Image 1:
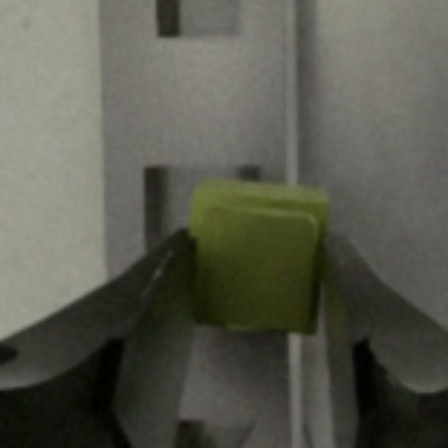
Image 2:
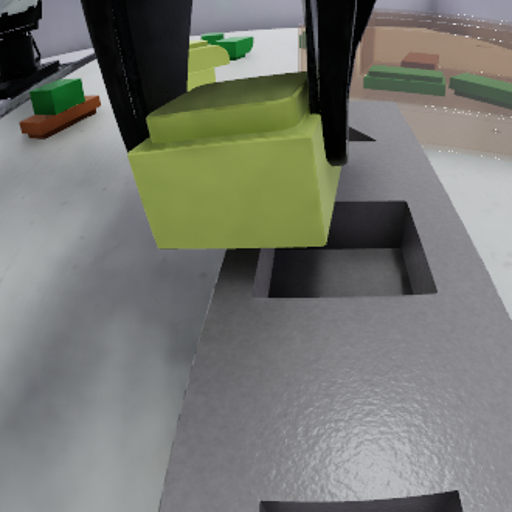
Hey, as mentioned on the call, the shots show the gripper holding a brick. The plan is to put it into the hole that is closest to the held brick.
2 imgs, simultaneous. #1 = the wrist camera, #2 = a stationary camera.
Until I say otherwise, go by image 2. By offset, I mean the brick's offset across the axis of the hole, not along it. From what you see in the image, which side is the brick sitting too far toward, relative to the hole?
The left
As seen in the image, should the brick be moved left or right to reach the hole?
Right
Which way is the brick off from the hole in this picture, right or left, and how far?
Left, 16.8 mm
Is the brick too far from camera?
Yes
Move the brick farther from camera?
No
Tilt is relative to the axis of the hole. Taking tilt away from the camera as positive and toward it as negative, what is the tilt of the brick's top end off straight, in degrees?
+3°
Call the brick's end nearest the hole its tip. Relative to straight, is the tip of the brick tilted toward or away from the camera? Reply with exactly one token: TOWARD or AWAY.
TOWARD
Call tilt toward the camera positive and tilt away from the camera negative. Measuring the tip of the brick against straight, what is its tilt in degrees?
+3°
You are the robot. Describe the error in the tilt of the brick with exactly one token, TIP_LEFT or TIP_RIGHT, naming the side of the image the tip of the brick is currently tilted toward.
TIP_RIGHT
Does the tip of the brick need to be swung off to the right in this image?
No.
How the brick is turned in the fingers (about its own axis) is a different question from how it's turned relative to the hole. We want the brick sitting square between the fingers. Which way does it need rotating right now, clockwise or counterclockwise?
It needs rotating counterclockwise, by 5°.
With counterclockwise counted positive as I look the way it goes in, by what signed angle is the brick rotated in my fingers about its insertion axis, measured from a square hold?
-5°
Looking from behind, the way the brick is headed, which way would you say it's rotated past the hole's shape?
Clockwise.
